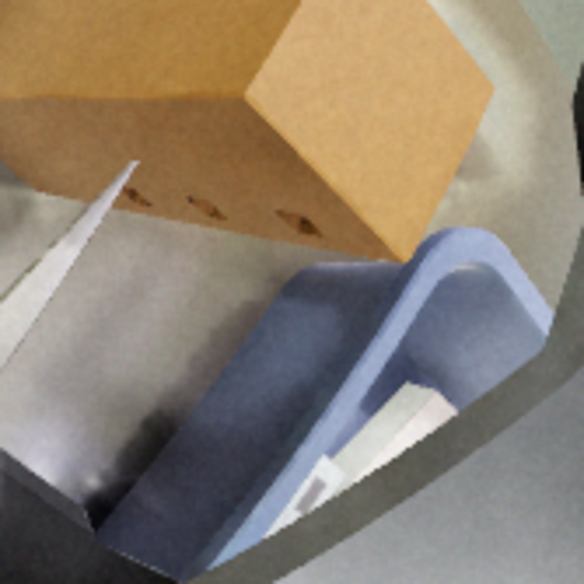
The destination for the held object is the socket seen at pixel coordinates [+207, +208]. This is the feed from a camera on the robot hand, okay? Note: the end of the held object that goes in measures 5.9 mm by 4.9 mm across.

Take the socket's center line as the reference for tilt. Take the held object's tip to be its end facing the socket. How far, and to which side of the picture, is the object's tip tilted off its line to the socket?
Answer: 3° to the right
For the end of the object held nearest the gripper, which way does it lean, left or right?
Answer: left
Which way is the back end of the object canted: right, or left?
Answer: It's canted left.
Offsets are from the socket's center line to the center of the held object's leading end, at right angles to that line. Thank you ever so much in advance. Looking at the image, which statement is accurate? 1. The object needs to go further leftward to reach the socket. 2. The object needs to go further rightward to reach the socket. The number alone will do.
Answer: 2
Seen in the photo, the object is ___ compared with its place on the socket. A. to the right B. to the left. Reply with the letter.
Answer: B
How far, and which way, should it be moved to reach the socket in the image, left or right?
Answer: 14.4 mm right
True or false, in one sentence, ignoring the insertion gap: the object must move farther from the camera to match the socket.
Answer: True, it must move farther from the camera.
